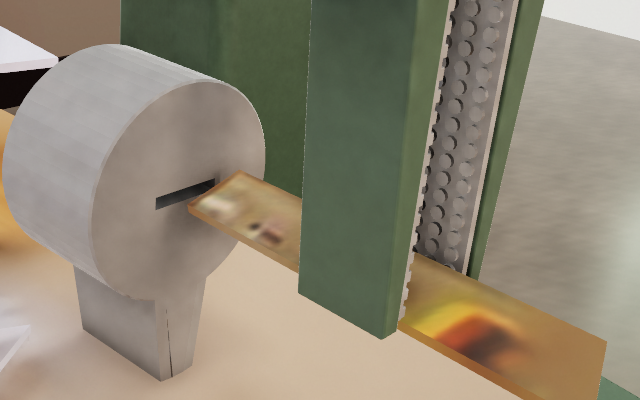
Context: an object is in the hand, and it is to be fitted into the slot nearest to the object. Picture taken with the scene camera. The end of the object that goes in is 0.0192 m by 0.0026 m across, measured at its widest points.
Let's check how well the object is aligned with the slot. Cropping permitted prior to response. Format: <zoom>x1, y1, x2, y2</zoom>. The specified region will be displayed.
<zoom>150, 120, 370, 340</zoom>
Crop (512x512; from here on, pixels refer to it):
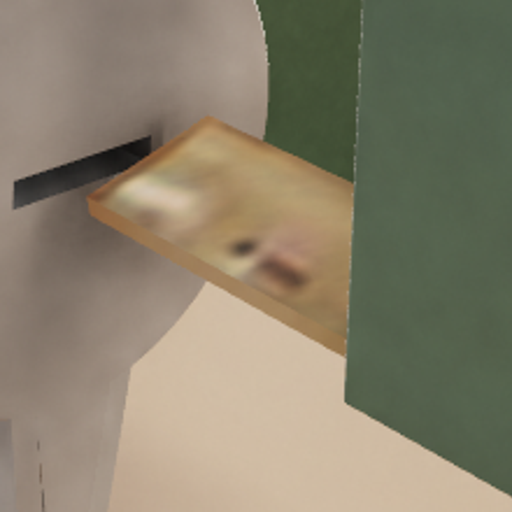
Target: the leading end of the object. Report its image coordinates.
(147, 162)
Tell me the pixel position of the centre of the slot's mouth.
(83, 171)
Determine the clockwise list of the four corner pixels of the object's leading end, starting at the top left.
(80, 193), (208, 115), (210, 133), (84, 212)
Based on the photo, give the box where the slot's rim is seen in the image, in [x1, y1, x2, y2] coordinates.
[12, 135, 151, 210]
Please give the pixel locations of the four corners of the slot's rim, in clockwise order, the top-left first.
(13, 181), (151, 135), (149, 162), (12, 210)
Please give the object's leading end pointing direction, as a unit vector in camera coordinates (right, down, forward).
[-0.74, -0.35, 0.57]
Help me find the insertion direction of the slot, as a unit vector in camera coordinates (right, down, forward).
[-0.76, -0.34, 0.55]
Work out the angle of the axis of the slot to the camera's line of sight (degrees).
49°
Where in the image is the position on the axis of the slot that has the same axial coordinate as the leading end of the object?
(117, 188)
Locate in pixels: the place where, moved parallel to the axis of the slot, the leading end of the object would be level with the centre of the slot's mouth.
(113, 146)
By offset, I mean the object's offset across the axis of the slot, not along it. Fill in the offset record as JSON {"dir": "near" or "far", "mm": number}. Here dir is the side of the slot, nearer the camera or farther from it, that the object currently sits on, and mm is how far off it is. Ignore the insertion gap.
{"dir": "far", "mm": 2.6}
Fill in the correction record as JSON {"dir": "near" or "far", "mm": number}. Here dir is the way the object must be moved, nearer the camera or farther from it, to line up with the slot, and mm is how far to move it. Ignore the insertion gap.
{"dir": "near", "mm": 2.6}
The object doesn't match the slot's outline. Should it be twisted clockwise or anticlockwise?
clockwise
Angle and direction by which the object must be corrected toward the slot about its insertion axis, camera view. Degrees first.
14° clockwise
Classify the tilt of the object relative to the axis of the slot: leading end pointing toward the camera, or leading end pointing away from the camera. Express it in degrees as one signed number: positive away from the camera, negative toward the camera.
1
